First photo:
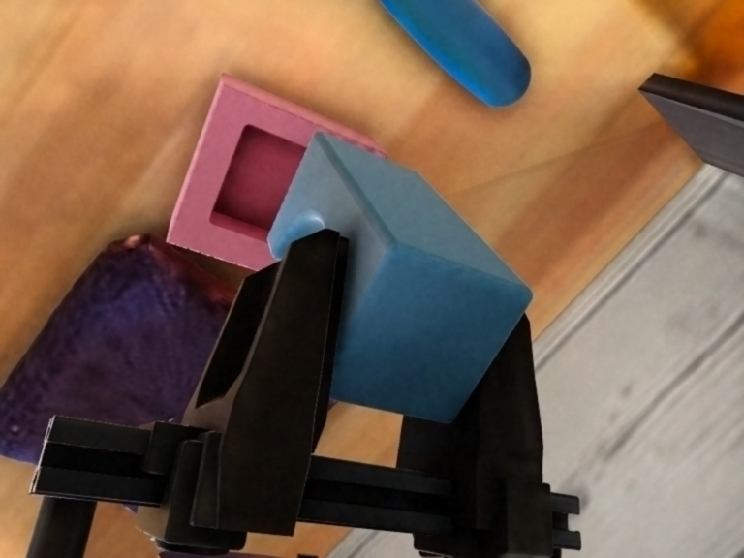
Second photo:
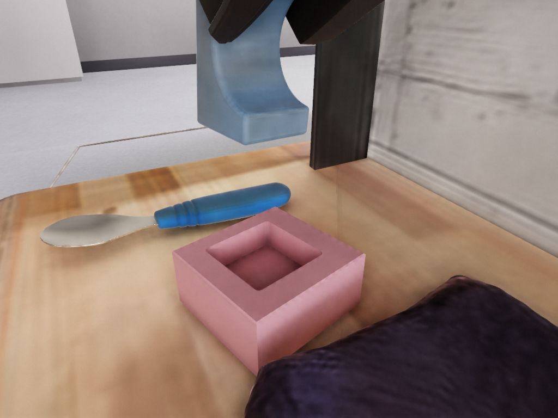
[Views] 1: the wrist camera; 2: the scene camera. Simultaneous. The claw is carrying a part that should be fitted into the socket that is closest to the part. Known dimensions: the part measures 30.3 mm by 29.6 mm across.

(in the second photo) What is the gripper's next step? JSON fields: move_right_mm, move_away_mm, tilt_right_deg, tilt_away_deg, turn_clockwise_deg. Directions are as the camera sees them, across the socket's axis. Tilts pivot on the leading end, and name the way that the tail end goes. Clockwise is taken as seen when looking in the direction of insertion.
{"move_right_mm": 2.8, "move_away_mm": -16.7, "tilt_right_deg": -5, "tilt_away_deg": -1, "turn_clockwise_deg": -1}
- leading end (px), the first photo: (343,205)
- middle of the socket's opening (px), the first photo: (276,192)
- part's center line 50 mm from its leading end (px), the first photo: (406,313)
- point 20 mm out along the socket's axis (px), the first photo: (282,214)
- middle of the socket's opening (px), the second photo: (263,251)
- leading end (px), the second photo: (251,129)
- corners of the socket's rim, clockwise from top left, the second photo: (203,249), (267,220), (324,253), (258,291)
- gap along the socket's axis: 44.0 mm
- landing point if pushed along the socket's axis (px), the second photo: (255,229)
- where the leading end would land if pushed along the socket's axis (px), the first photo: (318,159)
